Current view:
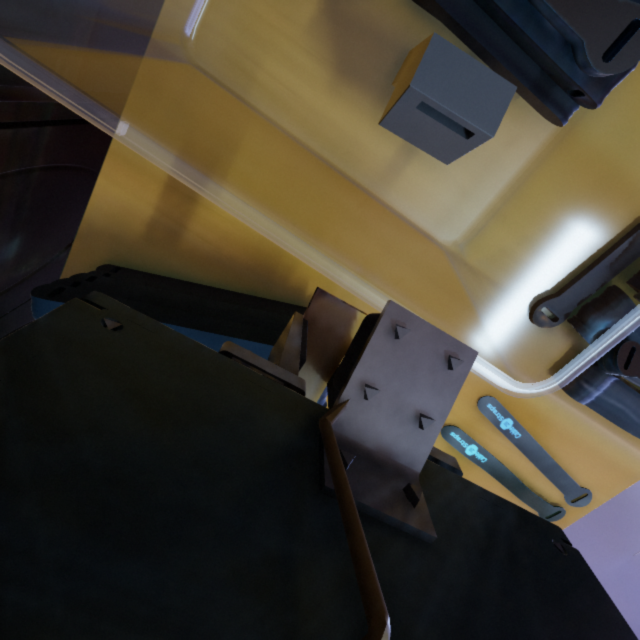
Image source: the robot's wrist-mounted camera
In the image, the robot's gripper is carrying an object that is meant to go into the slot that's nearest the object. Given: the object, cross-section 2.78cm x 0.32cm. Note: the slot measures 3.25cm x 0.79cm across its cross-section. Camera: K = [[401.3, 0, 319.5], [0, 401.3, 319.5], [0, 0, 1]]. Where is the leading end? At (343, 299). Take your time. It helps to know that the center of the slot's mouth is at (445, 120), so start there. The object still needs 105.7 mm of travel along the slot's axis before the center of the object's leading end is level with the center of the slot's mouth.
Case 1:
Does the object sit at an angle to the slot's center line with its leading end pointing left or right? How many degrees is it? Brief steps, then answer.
Leading end at (343, 299)
30 mm back along its center line: (314, 354)
If it were straight, that would be at (316, 357)
The difference has a component of 3.3 px left
At about 2.1 px/mm, that's 3.3 / 2.1 = 1.6 mm
Its back end leans asin(1.6 / 30) = 3° that way, so its leading end points right
Final answer: right, 3°
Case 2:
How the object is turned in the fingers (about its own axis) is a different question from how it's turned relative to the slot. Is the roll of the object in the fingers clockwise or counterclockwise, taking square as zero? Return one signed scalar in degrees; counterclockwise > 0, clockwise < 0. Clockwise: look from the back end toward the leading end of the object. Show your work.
Across its leading end, its midline runs from (317, 287) to (368, 312)
Square in the fingers, that would run from (317, 286) to (369, 312)
So it's rolled about 2° clockwise
Final answer: -2
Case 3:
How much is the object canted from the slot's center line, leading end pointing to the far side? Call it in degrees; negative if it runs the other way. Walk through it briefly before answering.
If it were straight, the object would be seen about 86° from end-on
It's seen about 97° from end-on
Its back end leans 97 - 86 = 11° to the far side, so its leading end points to the near side
Final answer: -11
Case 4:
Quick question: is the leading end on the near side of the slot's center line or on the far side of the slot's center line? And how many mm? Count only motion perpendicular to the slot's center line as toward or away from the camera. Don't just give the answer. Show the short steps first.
Leading end at (343, 299), slot at (445, 120)
Gap along the axis ≈ 105.7 mm
Pushed straight in, it lands at (439, 95)
Its miss has a component of 21.5 px to the near side
Scale that way ≈ 1.23 px/mm
Offset = 21.5 / 1.23 = 17.5 mm
Final answer: near side, 17.5 mm
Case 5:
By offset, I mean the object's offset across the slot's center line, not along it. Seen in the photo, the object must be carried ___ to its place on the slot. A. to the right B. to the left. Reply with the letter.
A
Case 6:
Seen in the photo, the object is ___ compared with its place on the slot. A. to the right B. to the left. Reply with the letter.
B
